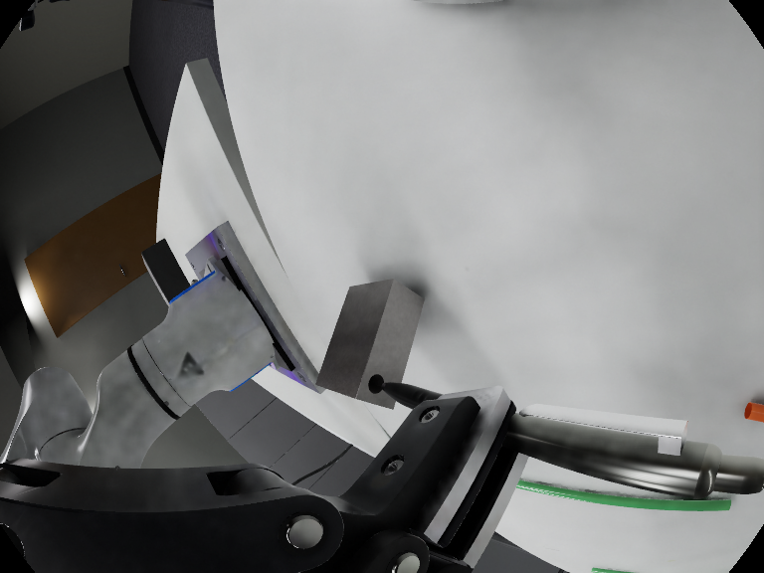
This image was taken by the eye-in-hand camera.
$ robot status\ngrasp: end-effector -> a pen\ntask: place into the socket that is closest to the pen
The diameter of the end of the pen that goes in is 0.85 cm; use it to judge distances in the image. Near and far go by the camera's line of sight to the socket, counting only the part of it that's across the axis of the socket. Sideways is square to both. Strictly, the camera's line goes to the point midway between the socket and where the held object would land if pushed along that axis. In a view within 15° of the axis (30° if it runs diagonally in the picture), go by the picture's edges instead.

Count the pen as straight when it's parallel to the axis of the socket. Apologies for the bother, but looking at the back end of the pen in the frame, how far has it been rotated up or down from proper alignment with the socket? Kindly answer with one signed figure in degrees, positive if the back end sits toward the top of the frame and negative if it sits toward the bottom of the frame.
-4°
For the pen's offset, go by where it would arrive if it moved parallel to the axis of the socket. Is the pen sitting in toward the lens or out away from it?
in
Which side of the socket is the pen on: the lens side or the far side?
the lens side
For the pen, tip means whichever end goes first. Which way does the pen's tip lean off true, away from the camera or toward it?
Away
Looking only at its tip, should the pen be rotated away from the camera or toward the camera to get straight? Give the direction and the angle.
Toward the camera, 17°
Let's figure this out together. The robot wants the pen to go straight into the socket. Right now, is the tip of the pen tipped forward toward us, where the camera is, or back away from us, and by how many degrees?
Back away from us, 17 degrees.
